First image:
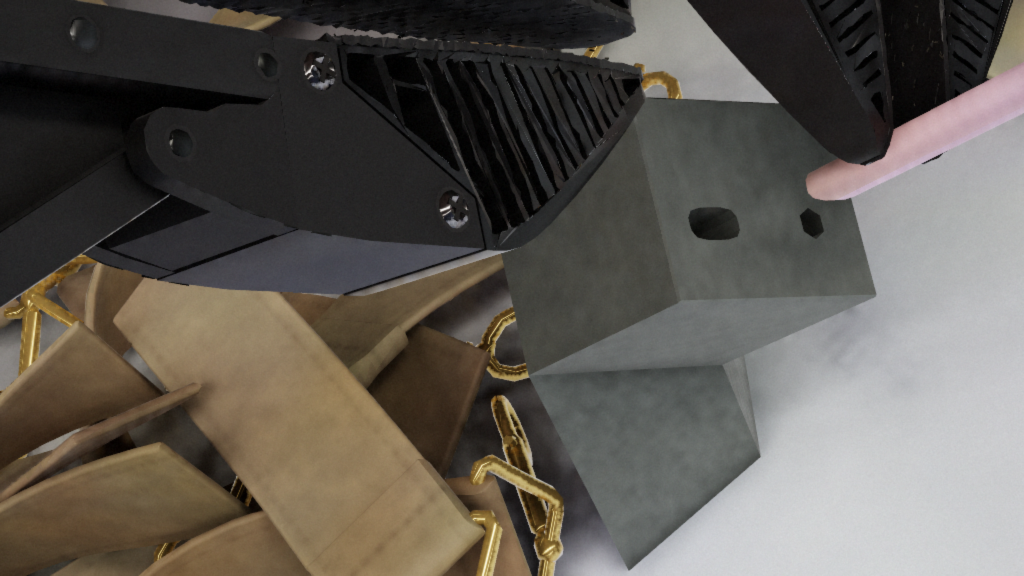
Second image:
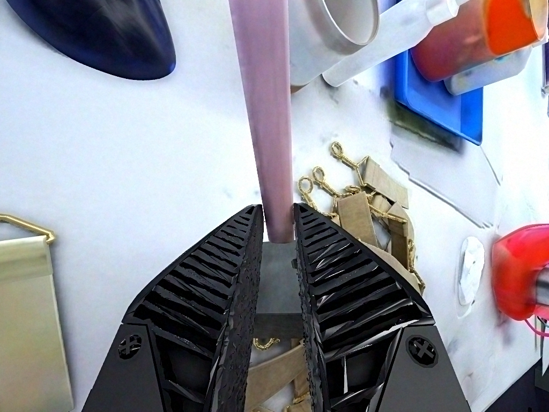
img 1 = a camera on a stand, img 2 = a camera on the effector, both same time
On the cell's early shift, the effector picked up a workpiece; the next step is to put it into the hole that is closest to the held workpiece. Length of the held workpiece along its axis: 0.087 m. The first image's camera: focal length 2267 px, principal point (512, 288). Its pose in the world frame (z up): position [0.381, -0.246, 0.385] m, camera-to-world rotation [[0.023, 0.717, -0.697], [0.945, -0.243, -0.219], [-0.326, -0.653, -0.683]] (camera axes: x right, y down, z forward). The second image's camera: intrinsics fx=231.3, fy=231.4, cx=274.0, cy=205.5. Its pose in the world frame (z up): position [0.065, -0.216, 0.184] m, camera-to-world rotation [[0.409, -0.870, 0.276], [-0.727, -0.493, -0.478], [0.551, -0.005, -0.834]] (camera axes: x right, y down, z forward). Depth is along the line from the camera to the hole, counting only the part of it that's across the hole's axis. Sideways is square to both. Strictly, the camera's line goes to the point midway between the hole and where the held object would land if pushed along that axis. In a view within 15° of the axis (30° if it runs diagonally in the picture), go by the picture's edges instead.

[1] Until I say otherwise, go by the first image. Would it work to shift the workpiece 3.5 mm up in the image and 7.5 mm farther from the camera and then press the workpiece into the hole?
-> Not yet. That move goes the wrong way. Tilt the workpiece's back end 5° farther from the camera, pivoting on its leading end. Move the workpiece 3.5 mm up in the image and 7.5 mm closer to the camera. Then guide it straight in.
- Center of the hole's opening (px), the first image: (714, 223)
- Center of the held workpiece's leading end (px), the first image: (825, 188)
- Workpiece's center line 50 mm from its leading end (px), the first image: (1018, 90)
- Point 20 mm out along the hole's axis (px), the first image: (787, 186)
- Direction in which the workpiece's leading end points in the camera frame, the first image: [-0.52, 0.29, 0.80]
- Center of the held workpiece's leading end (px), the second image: (281, 240)
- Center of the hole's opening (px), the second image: (302, 263)
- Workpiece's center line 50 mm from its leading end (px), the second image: (272, 146)
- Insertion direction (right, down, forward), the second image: [0.17, 0.66, 0.73]
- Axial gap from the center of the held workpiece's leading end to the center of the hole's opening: 21.5 mm
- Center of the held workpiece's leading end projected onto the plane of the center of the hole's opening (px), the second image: (287, 262)
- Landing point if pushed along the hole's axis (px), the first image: (746, 227)
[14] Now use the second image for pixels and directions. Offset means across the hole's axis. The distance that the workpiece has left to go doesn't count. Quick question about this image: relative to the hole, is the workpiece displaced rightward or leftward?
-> It's displaced leftward.
